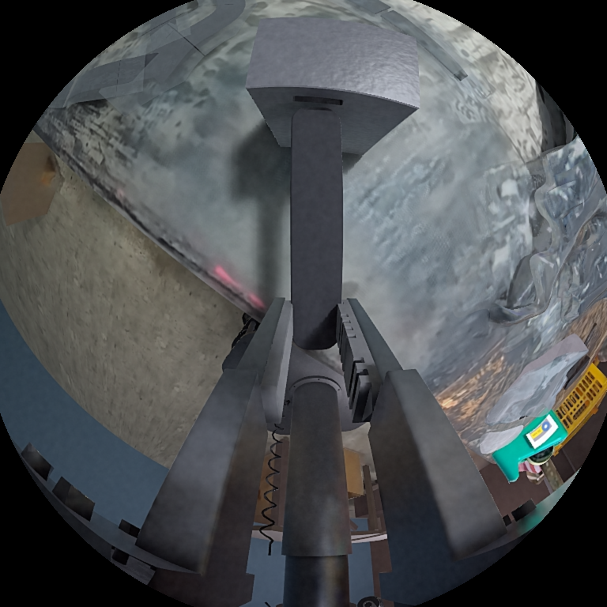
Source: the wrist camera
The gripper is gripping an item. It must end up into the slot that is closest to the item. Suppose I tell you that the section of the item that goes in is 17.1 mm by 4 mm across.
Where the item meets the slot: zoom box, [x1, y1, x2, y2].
[200, 40, 400, 240]
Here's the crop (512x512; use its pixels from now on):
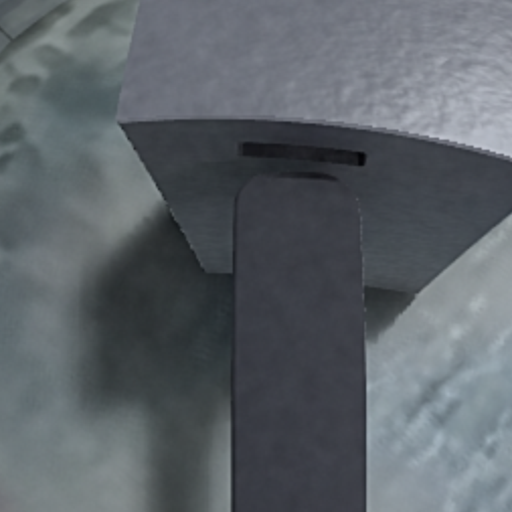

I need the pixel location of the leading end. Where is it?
(296, 177)

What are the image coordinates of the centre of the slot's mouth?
(300, 152)

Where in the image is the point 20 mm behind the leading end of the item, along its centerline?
(297, 293)

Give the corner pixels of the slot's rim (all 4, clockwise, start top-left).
(233, 141), (368, 153), (364, 167), (236, 156)

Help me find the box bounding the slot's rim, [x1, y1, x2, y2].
[233, 141, 368, 167]

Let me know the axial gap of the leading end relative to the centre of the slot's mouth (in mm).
3.4

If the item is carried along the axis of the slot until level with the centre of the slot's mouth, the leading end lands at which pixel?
(298, 158)

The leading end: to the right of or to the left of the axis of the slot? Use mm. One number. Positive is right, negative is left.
-0.3

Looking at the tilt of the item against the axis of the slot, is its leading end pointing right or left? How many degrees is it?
5° left

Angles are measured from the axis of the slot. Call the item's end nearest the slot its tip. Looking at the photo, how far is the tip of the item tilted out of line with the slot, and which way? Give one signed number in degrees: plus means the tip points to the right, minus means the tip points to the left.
-5°

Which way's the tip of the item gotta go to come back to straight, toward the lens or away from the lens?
Toward

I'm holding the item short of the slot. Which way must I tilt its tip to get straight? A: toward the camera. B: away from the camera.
A
